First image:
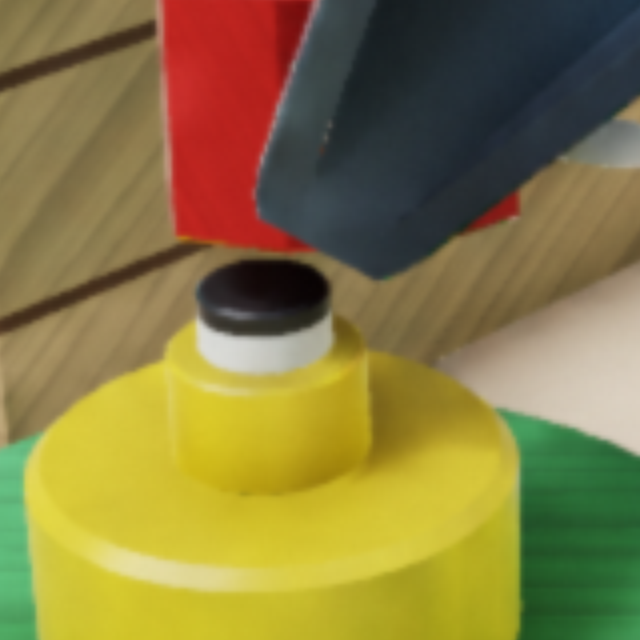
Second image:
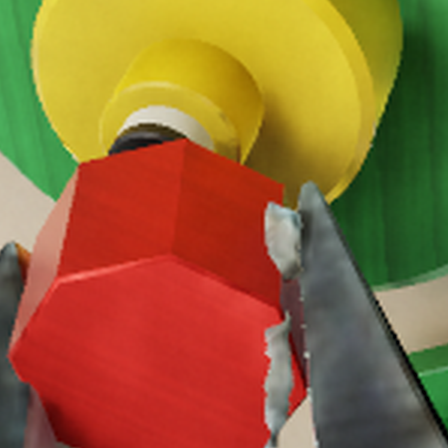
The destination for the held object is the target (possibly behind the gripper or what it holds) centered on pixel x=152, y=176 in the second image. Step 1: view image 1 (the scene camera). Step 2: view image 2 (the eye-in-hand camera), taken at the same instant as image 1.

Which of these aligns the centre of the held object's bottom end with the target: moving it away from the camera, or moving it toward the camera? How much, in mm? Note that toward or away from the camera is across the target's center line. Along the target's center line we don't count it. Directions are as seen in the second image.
3.1 mm toward
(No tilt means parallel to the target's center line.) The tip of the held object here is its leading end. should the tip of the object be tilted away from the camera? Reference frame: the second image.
no
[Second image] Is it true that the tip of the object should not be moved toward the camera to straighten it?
No
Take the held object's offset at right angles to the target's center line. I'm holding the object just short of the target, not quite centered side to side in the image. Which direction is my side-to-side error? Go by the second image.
Rightward.
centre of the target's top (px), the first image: [262, 284]
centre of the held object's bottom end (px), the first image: [341, 221]
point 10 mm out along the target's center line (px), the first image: [254, 128]
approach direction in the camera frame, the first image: [0.01, 0.89, 0.45]
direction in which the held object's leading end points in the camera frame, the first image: [0.03, 0.97, 0.22]
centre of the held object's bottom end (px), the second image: [173, 249]
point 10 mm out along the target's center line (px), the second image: [109, 255]
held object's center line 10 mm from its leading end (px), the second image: [163, 333]
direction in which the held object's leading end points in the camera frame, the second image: [0.11, -0.61, 0.79]
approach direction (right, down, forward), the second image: [0.33, -0.62, 0.71]
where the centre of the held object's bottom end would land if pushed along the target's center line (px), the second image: [185, 224]
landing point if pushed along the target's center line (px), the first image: [343, 268]
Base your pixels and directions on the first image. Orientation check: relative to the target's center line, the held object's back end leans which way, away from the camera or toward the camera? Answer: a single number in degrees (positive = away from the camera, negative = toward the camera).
+14
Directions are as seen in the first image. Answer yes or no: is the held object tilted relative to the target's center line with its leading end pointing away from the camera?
no
